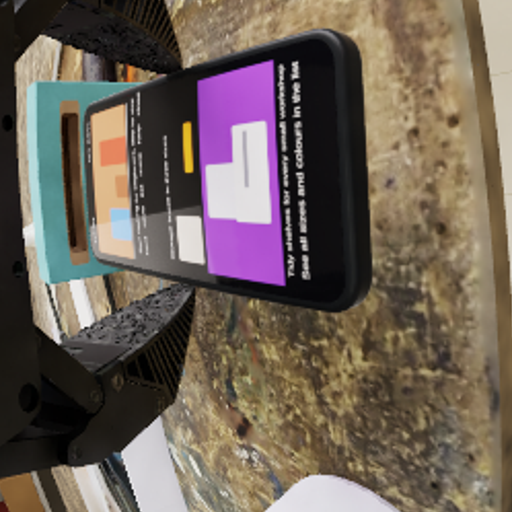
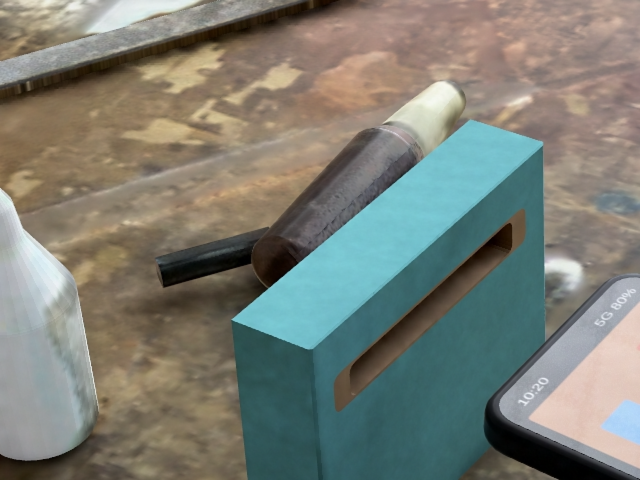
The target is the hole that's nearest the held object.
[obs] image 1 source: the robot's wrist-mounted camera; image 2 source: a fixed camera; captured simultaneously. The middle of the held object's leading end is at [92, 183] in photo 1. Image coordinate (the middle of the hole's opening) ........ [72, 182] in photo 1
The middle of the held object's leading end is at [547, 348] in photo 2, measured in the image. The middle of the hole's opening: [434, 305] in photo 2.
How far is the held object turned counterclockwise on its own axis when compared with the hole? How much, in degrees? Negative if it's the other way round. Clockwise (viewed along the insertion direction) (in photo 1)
-1

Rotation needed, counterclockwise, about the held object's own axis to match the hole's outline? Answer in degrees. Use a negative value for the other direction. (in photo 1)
1

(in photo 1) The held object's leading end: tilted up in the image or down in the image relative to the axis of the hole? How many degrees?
1° down

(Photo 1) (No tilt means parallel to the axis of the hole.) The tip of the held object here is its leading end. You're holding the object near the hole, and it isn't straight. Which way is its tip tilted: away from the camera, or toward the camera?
toward

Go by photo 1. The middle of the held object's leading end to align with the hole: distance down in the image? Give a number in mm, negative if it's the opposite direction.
-0.6
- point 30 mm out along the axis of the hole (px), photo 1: [88, 182]
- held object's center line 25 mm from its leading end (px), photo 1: [112, 182]
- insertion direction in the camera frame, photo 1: [-0.77, -0.02, 0.64]
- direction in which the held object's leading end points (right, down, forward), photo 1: [-0.82, 0.00, 0.57]
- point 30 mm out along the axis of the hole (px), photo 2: [525, 338]
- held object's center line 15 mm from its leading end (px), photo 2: [595, 368]
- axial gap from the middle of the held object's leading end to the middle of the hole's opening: 37.4 mm
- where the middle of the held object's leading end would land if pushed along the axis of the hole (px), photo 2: [433, 306]
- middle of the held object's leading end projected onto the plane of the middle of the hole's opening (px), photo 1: [72, 183]

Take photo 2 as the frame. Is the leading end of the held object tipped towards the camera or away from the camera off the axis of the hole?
towards

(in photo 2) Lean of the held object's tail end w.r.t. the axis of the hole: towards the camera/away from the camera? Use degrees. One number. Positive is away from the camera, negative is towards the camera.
4
